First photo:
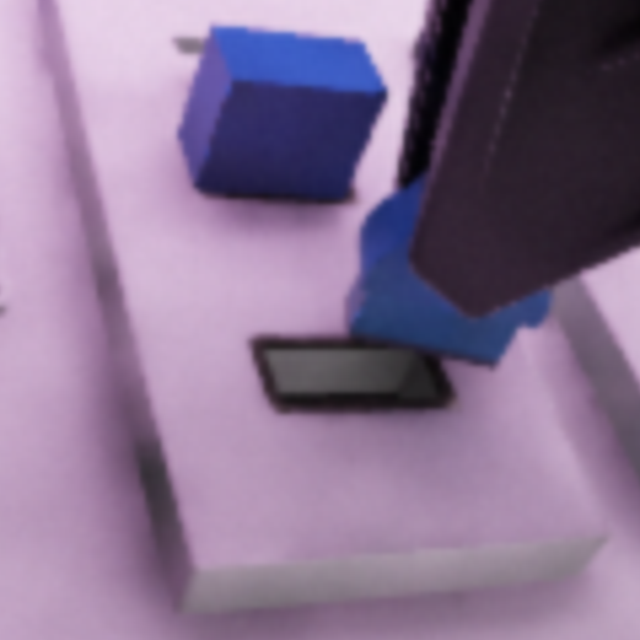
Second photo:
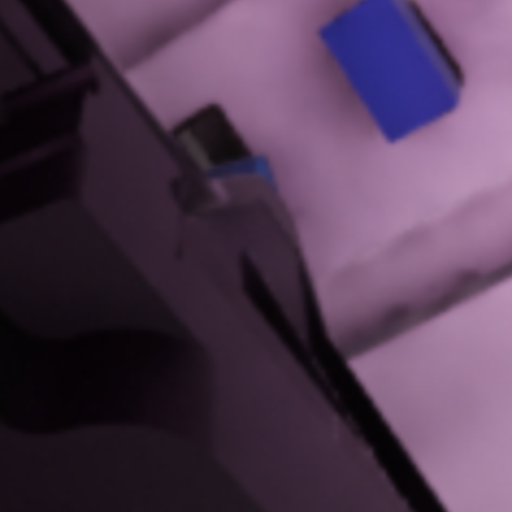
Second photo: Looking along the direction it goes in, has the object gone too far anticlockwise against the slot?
No

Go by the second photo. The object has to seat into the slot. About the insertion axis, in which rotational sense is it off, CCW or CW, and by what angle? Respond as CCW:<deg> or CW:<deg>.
CW:15

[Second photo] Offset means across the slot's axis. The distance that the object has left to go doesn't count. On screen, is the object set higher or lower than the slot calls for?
lower

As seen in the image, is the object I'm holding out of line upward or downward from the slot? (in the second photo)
downward

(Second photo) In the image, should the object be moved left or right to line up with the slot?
Left

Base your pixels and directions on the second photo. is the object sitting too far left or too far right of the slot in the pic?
too far right
